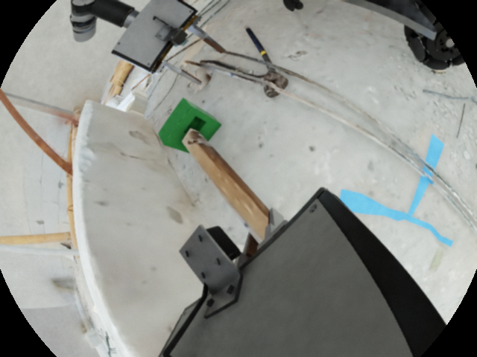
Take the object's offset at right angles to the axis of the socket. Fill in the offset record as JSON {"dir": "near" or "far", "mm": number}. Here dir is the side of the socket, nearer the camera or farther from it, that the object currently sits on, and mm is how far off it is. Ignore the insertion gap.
{"dir": "far", "mm": 7.3}
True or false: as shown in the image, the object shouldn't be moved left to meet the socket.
True
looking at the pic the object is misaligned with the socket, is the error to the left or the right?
to the left
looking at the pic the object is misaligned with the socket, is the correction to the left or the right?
to the right
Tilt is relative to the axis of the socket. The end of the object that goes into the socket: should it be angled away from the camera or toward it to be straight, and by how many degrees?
Toward the camera, 3°
